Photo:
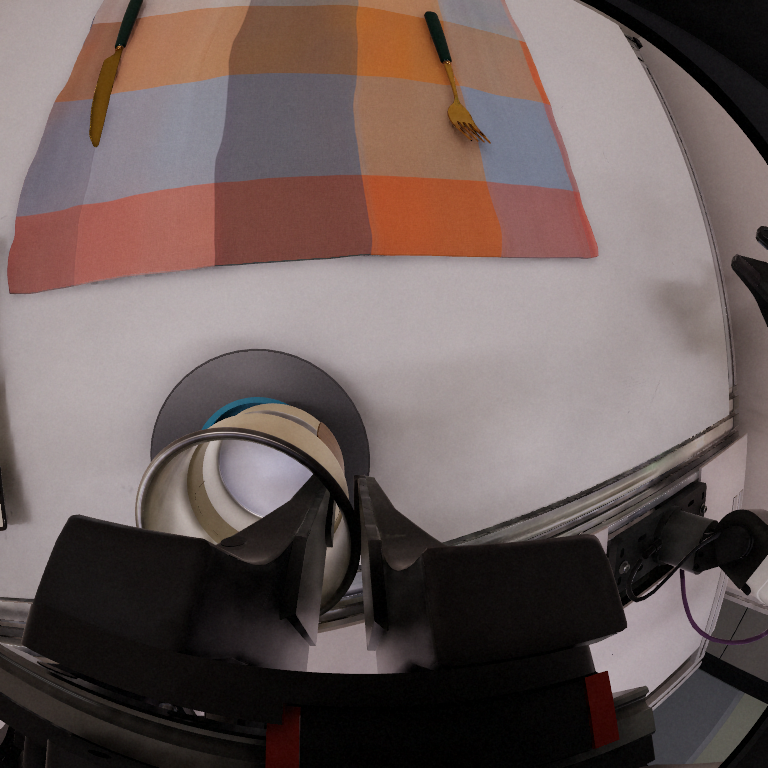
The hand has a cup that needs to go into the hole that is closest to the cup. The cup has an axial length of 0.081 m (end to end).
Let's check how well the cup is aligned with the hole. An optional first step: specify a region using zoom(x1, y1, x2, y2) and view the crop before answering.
zoom(130, 280, 420, 570)
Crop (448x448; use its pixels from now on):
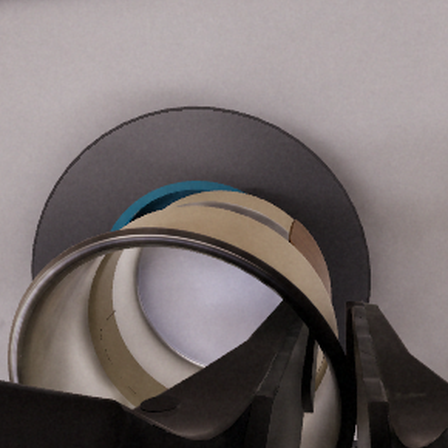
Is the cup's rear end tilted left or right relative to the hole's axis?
Left
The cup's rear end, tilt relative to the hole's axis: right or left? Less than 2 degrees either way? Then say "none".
Left
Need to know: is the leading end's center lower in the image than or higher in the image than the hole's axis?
Higher
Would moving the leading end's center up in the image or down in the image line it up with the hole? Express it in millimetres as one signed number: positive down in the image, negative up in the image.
2
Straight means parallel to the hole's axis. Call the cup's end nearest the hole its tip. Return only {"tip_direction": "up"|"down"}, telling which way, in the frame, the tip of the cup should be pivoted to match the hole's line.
{"tip_direction": "down"}
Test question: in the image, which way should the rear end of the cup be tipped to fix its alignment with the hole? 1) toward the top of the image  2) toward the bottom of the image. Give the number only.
1
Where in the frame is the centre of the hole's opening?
[199, 285]
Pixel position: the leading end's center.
[227, 286]
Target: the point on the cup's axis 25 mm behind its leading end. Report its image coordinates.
[214, 314]
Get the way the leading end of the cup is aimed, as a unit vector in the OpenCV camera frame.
[-0.11, -0.12, 0.99]
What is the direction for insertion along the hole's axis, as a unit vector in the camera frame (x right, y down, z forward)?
[-0.28, -0.01, 0.96]
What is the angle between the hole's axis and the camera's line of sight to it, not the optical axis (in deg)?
13
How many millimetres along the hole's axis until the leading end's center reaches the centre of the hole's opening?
Can't tell exactly when looking along the axis: about 0 to 17 mm. A side view would help.
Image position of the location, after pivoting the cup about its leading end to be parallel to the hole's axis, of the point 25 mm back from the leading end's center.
[228, 305]
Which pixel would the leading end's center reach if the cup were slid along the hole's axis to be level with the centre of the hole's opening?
[227, 278]
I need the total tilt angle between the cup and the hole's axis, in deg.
12
